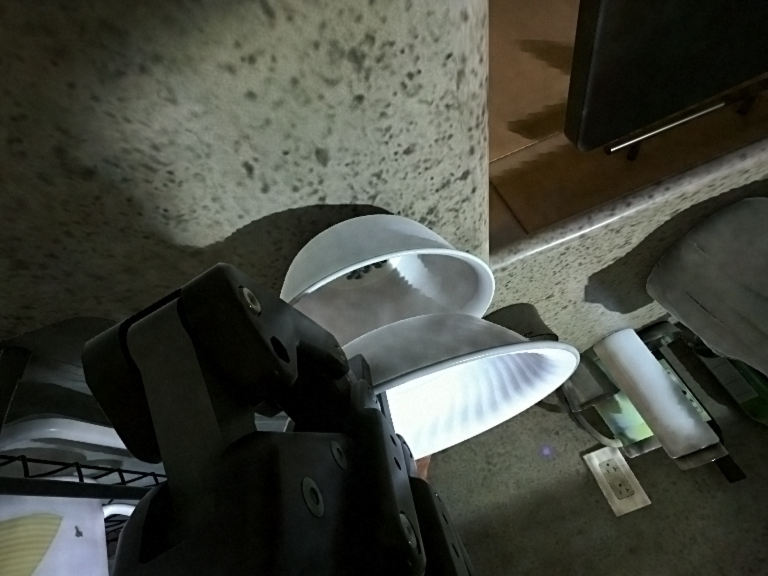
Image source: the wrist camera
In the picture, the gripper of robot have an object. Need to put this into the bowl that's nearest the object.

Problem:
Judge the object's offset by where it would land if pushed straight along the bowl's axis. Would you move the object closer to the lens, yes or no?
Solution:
Yes
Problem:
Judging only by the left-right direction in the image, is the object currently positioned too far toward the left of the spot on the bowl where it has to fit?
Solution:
No
